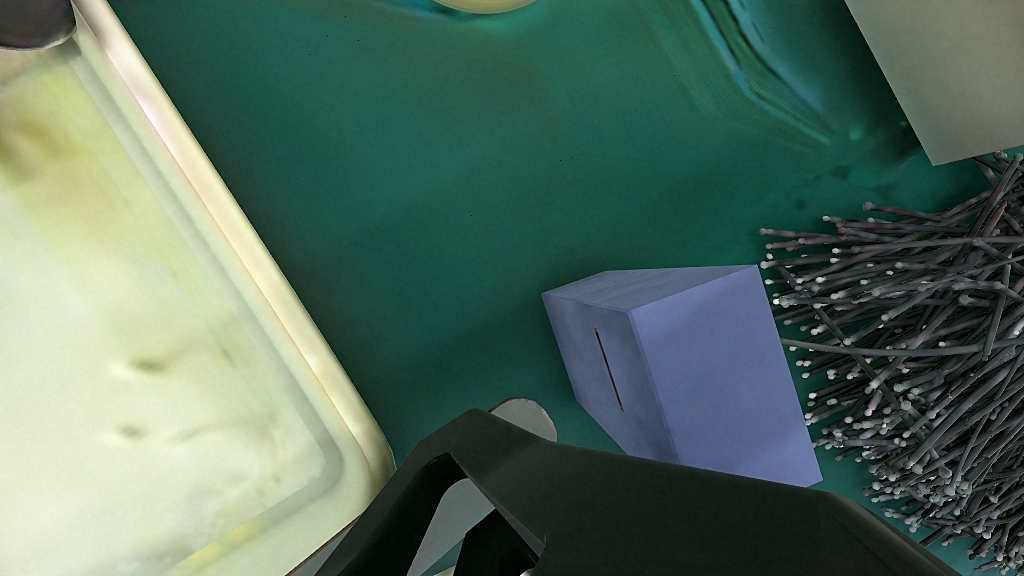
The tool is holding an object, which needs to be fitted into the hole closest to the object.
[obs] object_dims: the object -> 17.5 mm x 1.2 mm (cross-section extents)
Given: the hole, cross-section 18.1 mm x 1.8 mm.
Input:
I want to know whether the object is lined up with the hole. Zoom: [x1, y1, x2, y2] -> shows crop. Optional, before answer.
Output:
[320, 190, 700, 570]
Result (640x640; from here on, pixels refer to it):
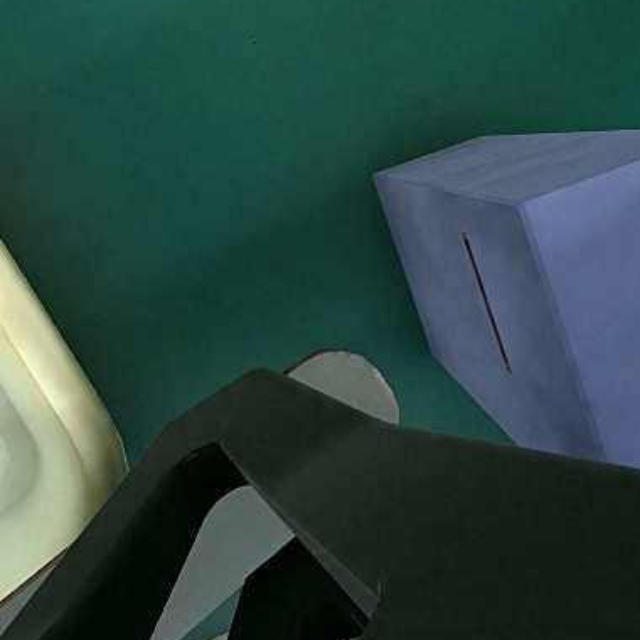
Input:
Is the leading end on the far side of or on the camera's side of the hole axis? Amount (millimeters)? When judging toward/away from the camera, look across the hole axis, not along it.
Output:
camera's side, 6.9 mm
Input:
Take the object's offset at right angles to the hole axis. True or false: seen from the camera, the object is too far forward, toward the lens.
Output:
True
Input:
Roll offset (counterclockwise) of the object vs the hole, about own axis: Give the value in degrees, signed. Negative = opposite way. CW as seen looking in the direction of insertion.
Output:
-9.2
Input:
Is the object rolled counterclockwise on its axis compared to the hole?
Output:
no
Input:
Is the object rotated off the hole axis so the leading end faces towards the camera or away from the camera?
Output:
away
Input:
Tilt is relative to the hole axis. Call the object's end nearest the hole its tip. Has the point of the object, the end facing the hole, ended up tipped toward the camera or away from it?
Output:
Away from it
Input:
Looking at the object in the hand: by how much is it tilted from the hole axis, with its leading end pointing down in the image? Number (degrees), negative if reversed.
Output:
-18.4
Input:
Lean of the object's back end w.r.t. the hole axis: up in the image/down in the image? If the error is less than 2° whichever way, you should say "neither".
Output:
down
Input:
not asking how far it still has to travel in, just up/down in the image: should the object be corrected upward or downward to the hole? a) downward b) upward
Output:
b
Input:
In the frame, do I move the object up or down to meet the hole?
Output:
up
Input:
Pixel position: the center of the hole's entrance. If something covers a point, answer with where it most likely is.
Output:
(486, 302)
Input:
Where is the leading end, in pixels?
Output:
(382, 377)
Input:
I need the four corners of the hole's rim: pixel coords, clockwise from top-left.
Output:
(463, 238), (467, 239), (509, 367), (505, 363)
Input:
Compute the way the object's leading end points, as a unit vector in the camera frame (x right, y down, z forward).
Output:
[0.78, -0.59, 0.21]
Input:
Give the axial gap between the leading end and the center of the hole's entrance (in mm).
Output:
17.1 mm
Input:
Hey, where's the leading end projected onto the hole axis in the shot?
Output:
(367, 347)
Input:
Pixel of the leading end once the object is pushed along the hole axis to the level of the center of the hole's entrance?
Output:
(511, 328)
